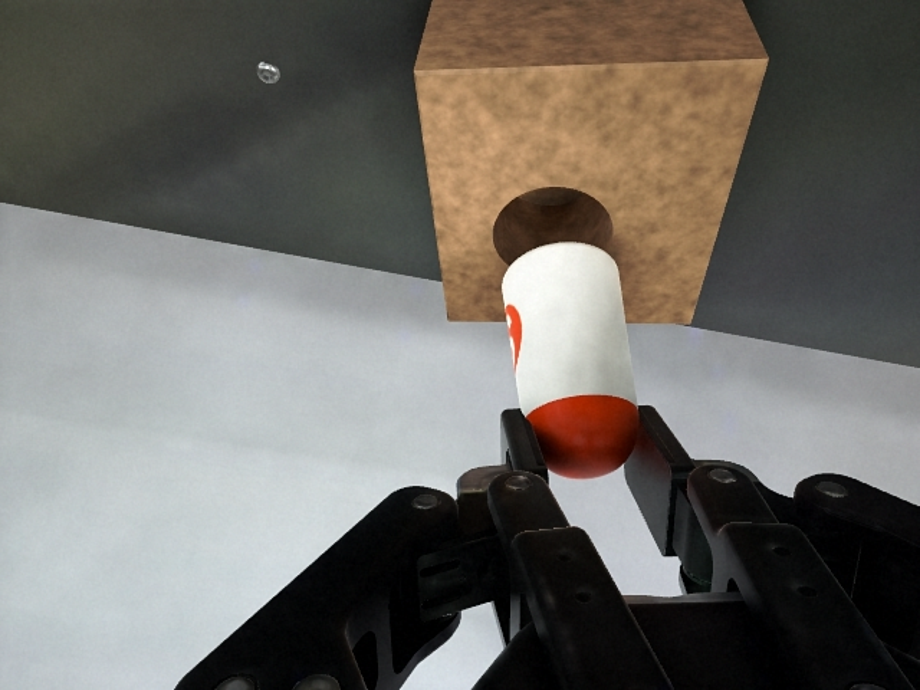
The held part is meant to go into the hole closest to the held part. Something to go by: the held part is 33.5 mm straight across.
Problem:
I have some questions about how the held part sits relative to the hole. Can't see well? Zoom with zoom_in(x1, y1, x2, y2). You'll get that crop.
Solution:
zoom_in(330, 150, 750, 570)
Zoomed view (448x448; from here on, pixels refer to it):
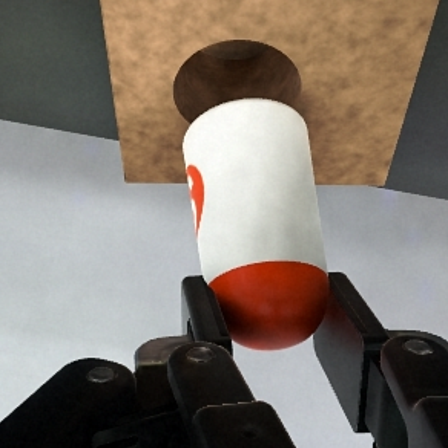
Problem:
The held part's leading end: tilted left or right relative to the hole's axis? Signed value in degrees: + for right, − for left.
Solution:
-6
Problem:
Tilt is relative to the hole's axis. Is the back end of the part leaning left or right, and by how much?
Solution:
Right, 6°
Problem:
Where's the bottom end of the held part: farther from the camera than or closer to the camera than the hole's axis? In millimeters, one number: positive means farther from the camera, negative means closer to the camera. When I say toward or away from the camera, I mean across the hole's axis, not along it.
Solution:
9
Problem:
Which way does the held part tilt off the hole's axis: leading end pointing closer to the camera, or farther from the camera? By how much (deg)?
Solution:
closer, 9 degrees
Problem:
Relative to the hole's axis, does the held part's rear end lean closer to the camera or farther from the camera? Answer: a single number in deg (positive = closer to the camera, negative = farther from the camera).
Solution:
-9
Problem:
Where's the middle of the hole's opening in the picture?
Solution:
(236,92)
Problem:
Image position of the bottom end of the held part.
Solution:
(243,133)
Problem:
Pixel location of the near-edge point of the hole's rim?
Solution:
(235,39)
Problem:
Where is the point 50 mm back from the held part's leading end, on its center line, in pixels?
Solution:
(268,302)
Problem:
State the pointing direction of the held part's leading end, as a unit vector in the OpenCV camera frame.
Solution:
[-0.04, -0.85, 0.52]
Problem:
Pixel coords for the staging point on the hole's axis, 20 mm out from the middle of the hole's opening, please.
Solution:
(236,144)
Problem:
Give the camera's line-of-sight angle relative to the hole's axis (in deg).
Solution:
40 degrees
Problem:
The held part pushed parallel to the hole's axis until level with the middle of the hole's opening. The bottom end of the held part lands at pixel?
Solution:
(243,116)
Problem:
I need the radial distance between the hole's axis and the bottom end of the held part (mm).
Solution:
9 mm
